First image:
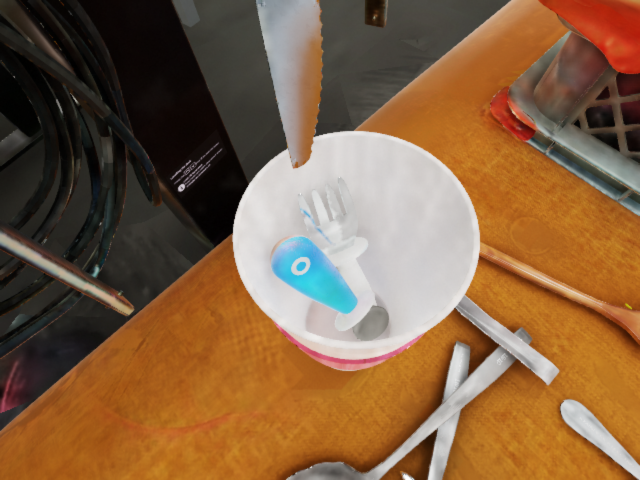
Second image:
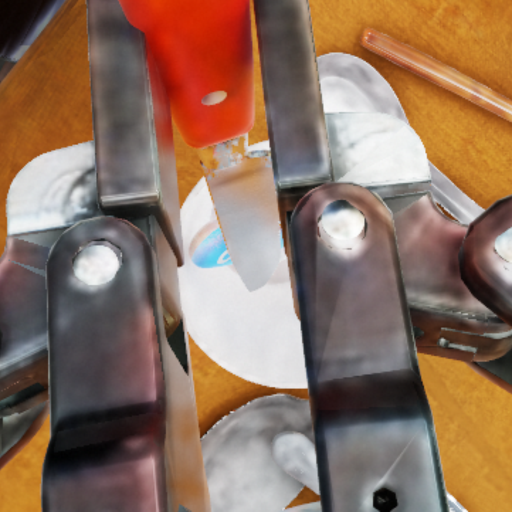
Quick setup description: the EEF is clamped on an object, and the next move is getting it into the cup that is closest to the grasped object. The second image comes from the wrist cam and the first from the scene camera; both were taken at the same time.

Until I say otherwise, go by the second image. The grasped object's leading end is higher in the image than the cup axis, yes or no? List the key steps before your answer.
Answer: Leading end at (255, 289), cup at (296, 264)
Gap along the axis ≈ 34.8 mm
Pushed straight in, it lands at (253, 272)
Its miss has a component of 7.4 px down in the image
Scale that way ≈ 2.83 px/mm
Offset = 7.4 / 2.83 = 2.6 mm
=> no

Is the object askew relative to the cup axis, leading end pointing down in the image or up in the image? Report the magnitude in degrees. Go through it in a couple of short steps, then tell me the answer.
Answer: Leading end at (255, 289)
50 mm back along its center line: (244, 245)
If it were straight, that would be at (260, 322)
The difference has a component of 75.1 px up in the image
At about 3.88 px/mm, that's 75.1 / 3.88 = 19.4 mm
Its back end leans asin(19.4 / 50) = 23° that way, so its leading end points down in the image
=> 23° down

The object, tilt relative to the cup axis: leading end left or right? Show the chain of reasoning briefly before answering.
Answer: Leading end at (255, 289)
50 mm back along its center line: (244, 245)
If it were straight, that would be at (260, 322)
The difference has a component of 15.4 px left
At about 3.93 px/mm, that's 15.4 / 3.93 = 3.9 mm
Its back end leans asin(3.9 / 50) = 4° that way, so its leading end points right
=> right

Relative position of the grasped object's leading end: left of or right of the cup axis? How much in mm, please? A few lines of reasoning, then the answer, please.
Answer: Leading end at (255, 289), cup at (296, 264)
Gap along the axis ≈ 34.8 mm
Pushed straight in, it lands at (253, 272)
Its miss has a component of 43.3 px left
Scale that way ≈ 2.86 px/mm
Offset = 43.3 / 2.86 = 15.1 mm
=> 15.1 mm left
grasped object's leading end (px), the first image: (300, 167)
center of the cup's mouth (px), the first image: (353, 223)
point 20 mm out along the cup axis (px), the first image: (354, 192)
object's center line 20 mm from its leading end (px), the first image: (289, 93)
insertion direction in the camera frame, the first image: [0.07, 0.44, 0.89]
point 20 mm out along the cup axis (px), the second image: (300, 273)
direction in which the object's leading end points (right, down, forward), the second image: [0.00, 0.29, 0.96]
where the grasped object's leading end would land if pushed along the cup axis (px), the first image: (311, 226)
